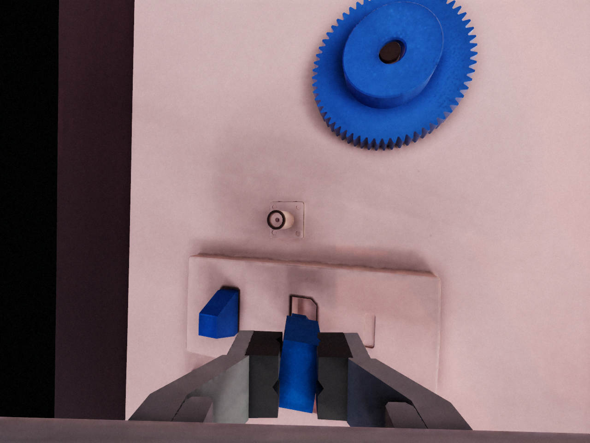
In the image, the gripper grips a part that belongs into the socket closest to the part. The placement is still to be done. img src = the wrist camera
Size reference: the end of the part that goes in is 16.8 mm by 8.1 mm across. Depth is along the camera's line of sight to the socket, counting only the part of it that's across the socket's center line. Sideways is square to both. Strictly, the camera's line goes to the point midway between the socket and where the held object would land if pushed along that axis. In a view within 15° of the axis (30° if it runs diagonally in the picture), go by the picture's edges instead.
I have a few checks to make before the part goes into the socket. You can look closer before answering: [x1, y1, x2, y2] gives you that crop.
[220, 270, 350, 400]
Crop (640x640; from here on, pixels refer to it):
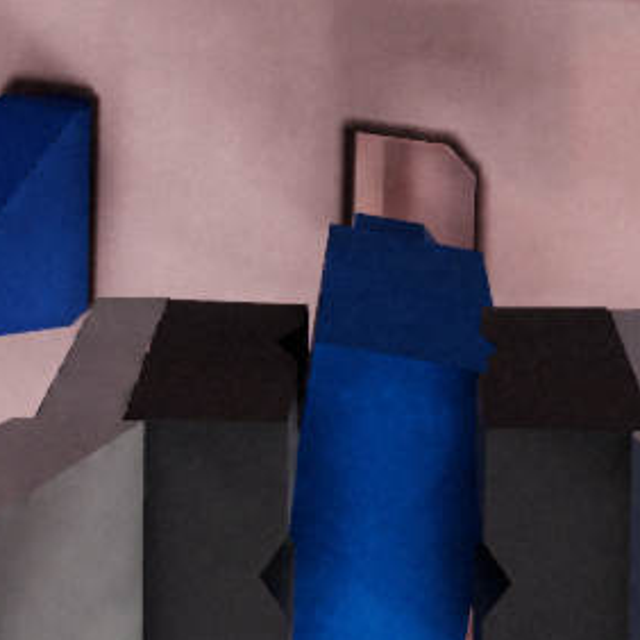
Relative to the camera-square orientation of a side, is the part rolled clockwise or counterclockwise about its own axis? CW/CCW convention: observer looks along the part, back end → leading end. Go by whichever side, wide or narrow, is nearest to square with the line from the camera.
Clockwise
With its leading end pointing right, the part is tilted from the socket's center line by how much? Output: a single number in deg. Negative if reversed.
-14
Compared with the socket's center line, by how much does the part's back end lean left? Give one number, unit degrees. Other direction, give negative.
-14
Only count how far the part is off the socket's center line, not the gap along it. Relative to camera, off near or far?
Far
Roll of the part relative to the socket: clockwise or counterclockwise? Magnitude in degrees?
Clockwise, 8°
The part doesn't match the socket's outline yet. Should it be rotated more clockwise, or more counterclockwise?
It should be rotated more counterclockwise.
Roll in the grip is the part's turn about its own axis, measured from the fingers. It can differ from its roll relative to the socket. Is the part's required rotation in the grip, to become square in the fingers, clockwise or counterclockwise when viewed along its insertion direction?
Counterclockwise
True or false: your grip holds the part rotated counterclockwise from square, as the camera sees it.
False
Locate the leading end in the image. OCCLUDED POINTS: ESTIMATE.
[385, 317]
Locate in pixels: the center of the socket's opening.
[410, 249]
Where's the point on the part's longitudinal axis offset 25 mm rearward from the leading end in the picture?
[382, 520]
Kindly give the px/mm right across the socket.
11.3
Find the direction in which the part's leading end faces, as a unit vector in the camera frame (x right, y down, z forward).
[0.02, -0.03, 1.00]
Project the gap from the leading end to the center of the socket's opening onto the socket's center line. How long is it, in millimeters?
9.5 mm
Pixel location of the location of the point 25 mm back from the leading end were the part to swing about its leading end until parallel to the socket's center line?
[281, 500]
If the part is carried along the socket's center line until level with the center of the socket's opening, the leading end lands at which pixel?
[412, 269]
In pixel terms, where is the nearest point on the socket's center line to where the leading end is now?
[383, 295]
